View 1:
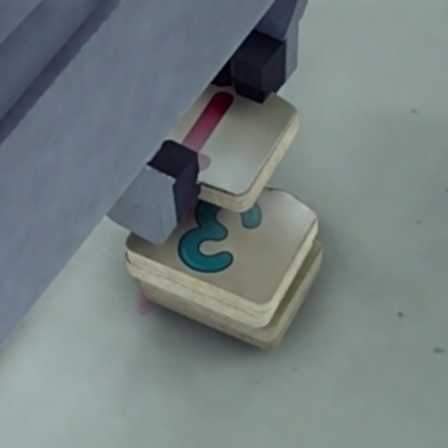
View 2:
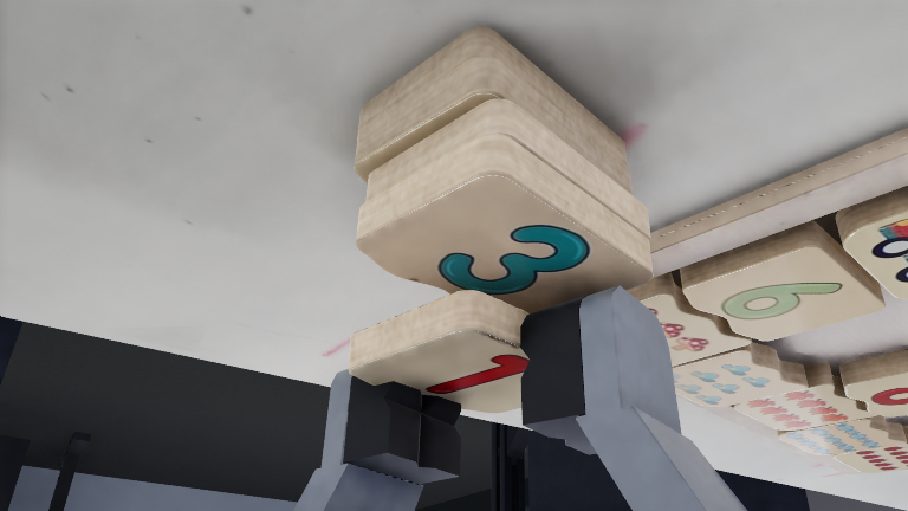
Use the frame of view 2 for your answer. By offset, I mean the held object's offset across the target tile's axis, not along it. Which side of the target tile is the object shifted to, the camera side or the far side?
The far side, 20.0 mm.
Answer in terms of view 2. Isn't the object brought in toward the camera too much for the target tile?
No
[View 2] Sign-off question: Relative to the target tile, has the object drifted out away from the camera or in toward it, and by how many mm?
Out away from the camera, 20.0 mm
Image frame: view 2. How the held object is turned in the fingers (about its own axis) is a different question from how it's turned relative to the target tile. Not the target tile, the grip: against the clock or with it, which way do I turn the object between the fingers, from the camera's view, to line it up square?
with
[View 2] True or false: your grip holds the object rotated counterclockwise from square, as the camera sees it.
True
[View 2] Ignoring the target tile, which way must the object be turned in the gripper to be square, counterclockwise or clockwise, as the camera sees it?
It must be turned clockwise in the gripper.
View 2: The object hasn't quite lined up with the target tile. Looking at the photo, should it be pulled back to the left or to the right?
It should be pulled back to the right.
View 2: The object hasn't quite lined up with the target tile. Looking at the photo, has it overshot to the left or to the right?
It has overshot to the left.
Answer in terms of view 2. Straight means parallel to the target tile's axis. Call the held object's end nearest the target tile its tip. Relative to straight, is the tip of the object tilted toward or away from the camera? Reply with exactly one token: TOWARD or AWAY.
TOWARD
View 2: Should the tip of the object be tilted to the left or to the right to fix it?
The tip should be tilted to the right.
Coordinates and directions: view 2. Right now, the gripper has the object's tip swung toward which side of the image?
Left
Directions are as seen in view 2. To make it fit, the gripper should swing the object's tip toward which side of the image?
Right
